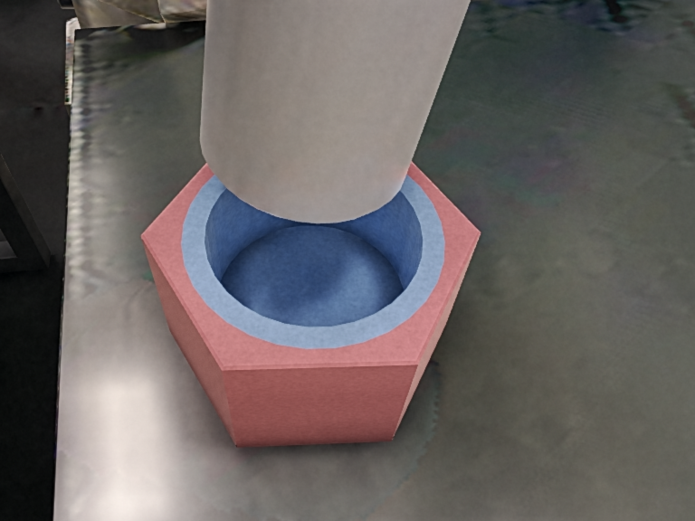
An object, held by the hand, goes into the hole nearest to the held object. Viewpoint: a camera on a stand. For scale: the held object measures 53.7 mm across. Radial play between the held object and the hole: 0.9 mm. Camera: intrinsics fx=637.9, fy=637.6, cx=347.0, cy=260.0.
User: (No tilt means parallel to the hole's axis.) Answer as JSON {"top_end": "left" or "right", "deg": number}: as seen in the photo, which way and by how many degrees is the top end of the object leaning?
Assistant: {"top_end": "right", "deg": 8.2}

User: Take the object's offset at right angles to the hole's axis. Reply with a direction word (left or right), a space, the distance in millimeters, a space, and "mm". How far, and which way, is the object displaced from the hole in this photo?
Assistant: left 3.5 mm

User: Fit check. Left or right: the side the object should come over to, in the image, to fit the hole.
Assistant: Right

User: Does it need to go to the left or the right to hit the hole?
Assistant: right

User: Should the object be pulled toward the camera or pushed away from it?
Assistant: pulled

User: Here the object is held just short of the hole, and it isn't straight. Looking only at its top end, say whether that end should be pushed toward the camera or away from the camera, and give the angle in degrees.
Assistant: Toward the camera, 5.7°

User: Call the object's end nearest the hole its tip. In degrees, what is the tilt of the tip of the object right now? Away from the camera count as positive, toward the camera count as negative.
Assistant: -5.7°

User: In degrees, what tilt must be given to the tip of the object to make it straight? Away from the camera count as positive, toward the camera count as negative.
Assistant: +5.7°
